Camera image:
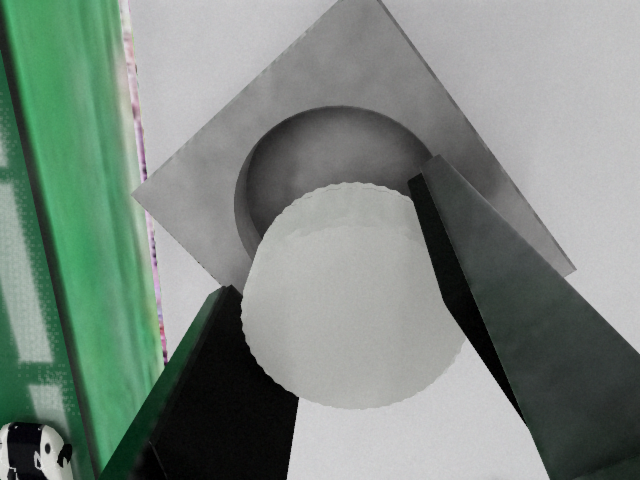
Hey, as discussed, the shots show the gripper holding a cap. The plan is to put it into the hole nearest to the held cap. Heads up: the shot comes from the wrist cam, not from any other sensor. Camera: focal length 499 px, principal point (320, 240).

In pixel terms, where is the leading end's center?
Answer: (353, 273)
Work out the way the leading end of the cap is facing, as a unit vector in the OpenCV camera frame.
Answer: [0.06, -0.41, 0.91]
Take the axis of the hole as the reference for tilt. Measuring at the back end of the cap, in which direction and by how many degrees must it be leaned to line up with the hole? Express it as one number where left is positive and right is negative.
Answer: +1.8°
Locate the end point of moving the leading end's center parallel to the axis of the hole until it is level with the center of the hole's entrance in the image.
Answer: (353, 263)
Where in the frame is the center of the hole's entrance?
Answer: (338, 214)
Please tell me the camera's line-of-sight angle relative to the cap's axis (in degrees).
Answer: 28.1
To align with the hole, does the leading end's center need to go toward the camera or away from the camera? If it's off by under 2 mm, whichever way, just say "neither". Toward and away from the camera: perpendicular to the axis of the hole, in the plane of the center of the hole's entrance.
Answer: toward
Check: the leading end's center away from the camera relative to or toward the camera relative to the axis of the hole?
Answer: away
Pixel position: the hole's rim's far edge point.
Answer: (330, 306)
